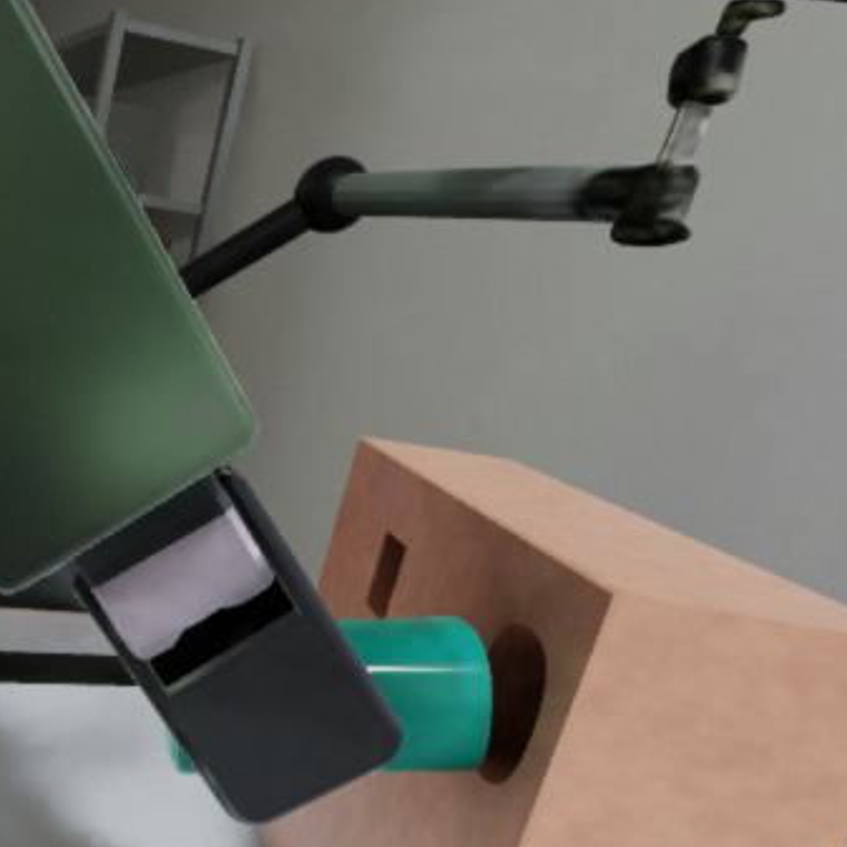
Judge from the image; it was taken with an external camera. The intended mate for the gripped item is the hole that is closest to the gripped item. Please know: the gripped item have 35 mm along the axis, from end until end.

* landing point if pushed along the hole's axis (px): (497, 699)
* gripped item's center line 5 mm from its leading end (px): (419, 693)
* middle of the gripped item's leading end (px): (463, 692)
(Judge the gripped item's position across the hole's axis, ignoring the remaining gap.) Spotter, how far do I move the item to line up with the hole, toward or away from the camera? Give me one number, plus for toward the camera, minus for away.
+1.9 mm
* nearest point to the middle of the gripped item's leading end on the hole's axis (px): (468, 695)
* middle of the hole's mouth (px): (503, 702)
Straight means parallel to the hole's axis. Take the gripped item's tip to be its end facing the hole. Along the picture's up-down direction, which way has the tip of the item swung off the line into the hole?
Upward
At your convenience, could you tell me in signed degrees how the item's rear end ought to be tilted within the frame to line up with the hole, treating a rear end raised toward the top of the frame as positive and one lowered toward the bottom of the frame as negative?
+13.4°
